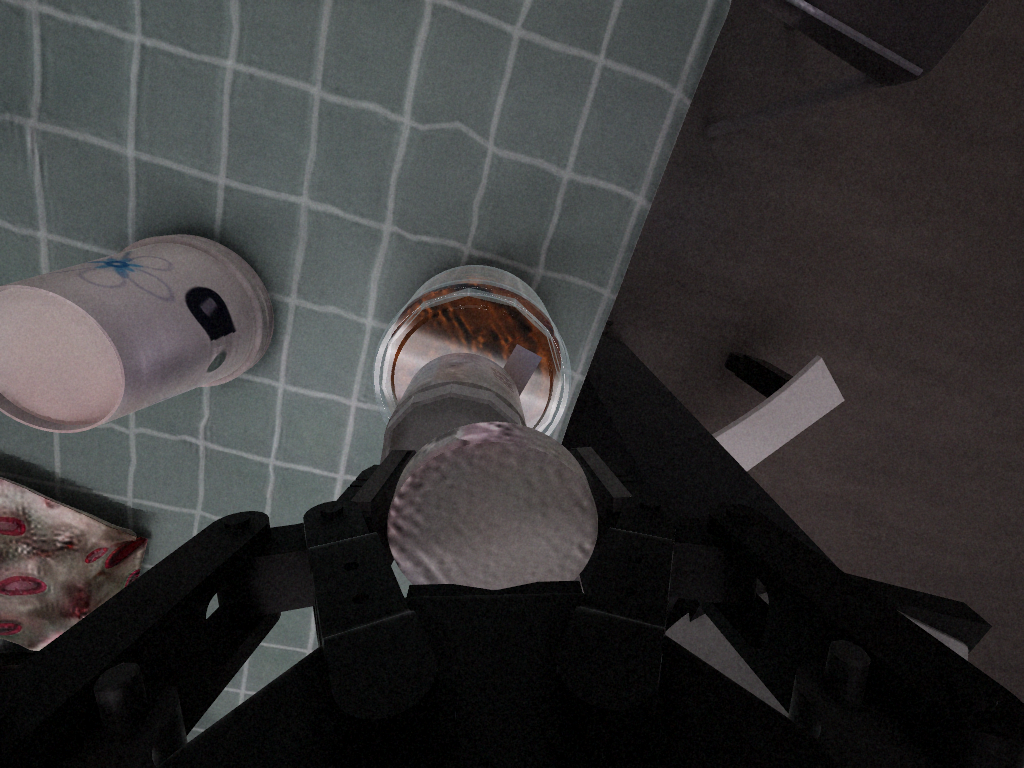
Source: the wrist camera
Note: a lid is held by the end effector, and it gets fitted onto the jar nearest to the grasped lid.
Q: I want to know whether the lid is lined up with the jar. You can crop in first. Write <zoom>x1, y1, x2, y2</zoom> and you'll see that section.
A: <zoom>310, 310, 650, 650</zoom>
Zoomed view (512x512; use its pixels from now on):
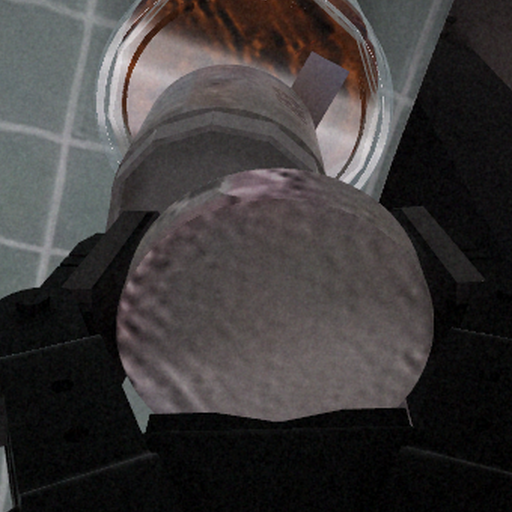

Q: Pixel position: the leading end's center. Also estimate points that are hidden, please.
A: [276, 300]

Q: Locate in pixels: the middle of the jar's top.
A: [219, 229]

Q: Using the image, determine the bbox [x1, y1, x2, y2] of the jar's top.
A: [106, 126, 330, 321]

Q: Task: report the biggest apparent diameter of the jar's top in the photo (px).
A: 224

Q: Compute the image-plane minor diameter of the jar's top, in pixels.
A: 195

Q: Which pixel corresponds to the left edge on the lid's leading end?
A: [126, 294]

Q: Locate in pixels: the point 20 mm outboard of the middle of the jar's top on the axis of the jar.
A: [212, 282]

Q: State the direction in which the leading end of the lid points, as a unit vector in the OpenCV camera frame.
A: [-0.04, -0.37, 0.93]

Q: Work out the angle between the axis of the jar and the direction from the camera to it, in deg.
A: 30

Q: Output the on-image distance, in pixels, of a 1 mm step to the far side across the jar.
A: 4.1

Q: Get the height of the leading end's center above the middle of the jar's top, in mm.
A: 25

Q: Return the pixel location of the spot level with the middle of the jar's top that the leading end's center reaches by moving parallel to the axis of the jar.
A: [275, 231]

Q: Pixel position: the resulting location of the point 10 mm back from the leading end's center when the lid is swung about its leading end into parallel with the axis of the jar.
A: [276, 335]

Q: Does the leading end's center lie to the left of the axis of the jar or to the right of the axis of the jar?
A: Right

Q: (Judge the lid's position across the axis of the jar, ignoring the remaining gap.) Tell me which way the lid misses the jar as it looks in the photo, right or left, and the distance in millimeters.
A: Right, 12 millimeters
